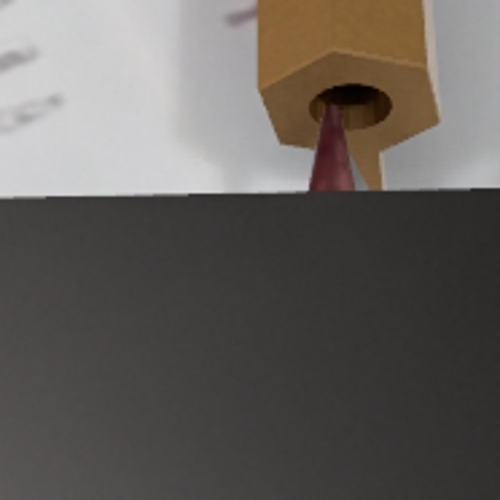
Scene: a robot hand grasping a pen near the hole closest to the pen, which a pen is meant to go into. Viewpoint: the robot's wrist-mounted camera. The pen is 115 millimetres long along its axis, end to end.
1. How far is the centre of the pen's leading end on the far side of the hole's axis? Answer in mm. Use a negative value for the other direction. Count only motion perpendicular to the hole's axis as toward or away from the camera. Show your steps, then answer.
Leading end at (331, 104), hole at (350, 107)
Gap along the axis ≈ 2.5 mm
Pushed straight in, it lands at (330, 87)
Its miss has a component of 20.5 px closer to the camera
Scale that way ≈ 4.66 px/mm
Offset = 20.5 / 4.66 = 4.4 mm
Answer: -4.4

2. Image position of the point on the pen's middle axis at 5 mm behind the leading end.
(331, 139)

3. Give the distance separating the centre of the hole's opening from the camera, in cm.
20.8 cm

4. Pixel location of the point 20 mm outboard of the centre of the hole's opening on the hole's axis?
(355, 246)

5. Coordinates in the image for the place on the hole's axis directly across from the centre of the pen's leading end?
(351, 123)
